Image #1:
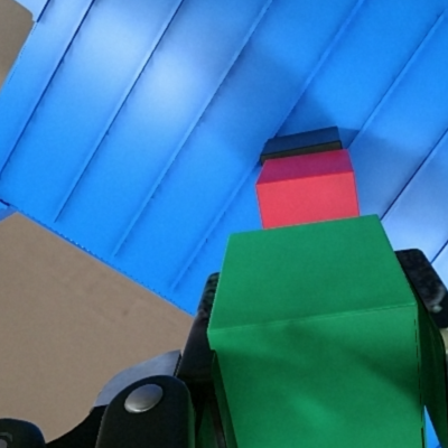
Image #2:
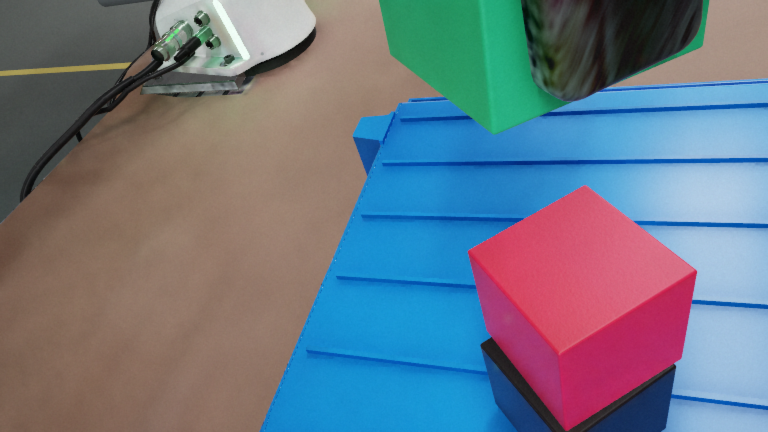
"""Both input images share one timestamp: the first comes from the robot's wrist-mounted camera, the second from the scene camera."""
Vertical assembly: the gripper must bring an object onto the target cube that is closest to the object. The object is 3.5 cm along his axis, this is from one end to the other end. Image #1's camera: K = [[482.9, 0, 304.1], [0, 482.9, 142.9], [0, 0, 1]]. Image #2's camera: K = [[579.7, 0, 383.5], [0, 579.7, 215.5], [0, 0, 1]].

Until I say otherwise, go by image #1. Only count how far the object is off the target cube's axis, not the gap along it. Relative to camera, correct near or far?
Far
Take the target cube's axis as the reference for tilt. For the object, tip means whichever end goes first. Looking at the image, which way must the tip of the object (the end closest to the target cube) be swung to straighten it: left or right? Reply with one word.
right
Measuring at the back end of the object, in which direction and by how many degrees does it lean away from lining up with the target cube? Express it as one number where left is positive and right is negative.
-4°
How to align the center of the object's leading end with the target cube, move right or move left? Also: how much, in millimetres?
left, 0.8 mm
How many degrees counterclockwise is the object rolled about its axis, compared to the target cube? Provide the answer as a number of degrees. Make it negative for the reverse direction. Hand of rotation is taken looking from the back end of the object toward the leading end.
-1
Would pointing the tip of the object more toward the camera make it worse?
Yes
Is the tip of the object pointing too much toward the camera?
Yes
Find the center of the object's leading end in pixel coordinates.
x=312, y=287
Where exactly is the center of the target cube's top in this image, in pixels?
x=311, y=224
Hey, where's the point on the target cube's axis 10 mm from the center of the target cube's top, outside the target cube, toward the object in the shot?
x=310, y=235
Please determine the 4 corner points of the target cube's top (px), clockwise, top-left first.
x=254, y=183, x=354, y=170, x=366, y=263, x=270, y=275
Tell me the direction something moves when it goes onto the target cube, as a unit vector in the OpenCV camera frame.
[0.03, -0.21, 0.98]
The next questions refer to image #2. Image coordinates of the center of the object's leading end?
x=530, y=52
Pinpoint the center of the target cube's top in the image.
x=573, y=259
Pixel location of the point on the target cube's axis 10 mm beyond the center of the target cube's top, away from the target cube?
x=572, y=229
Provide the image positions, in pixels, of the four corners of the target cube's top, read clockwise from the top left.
x=465, y=249, x=585, y=182, x=700, y=270, x=558, y=356
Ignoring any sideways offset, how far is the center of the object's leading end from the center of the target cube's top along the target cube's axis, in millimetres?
54.7 mm
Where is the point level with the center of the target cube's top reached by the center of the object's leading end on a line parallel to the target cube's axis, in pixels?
x=549, y=265
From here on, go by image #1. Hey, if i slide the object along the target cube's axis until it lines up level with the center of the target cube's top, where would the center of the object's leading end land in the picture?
x=314, y=210
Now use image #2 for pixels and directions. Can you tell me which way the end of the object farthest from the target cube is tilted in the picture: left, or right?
Right
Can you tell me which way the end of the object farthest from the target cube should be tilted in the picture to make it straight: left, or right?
Left
